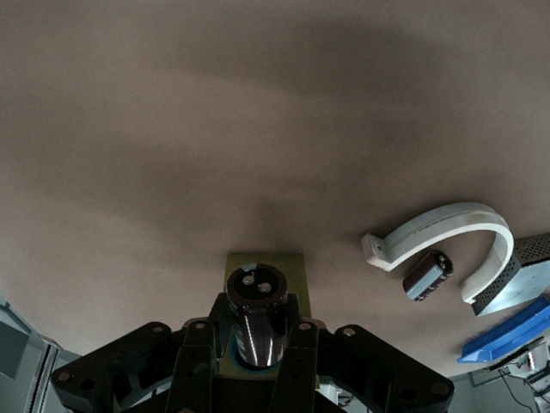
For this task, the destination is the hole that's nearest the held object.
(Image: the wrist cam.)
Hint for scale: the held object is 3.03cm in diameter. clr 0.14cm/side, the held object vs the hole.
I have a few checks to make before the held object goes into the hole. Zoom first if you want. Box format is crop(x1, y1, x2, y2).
crop(200, 240, 350, 390)
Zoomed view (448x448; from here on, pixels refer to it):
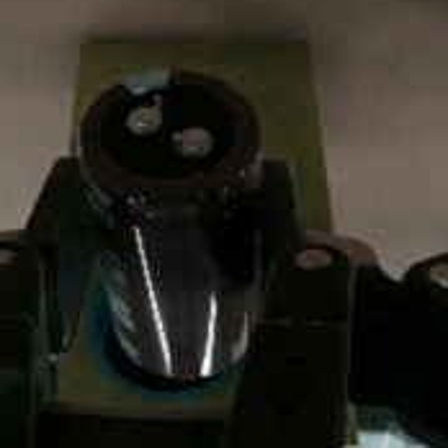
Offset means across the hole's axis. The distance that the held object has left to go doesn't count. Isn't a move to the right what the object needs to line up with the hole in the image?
No
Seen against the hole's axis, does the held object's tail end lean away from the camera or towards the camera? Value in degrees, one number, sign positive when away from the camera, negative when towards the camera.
12
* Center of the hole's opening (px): [170, 321]
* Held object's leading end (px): [186, 319]
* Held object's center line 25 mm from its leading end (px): [180, 253]
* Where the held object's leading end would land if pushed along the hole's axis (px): [187, 324]
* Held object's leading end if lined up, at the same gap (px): [169, 316]
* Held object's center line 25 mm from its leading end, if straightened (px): [181, 276]
